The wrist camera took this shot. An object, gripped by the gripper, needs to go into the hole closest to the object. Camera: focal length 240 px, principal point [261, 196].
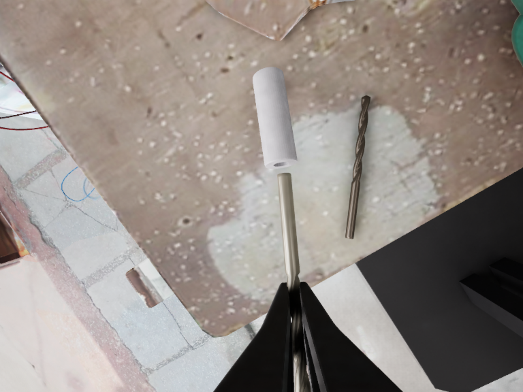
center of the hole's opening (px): [281, 164]
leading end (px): [284, 174]
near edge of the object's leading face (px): [283, 172]
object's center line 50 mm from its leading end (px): [294, 293]
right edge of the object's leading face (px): [291, 173]
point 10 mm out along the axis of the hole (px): [284, 185]
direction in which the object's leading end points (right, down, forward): [-0.07, -0.98, 0.17]
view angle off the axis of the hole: 76°
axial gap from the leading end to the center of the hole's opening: 5.8 mm
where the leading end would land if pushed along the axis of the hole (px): [282, 161]
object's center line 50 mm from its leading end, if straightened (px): [301, 291]
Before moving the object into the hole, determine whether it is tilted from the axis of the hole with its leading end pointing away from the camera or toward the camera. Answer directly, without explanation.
away
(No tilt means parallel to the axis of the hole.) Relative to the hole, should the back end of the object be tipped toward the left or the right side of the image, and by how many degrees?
Toward the right side, 3 degrees
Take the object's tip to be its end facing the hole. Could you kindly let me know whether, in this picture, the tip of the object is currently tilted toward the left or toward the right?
The tip is tilted toward the right.
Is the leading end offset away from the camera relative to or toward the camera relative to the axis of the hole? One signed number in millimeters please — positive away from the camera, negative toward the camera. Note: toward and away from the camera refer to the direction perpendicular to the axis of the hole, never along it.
-4.2
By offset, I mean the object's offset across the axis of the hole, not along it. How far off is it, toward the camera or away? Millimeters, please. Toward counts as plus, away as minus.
+4.2 mm
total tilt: 4°
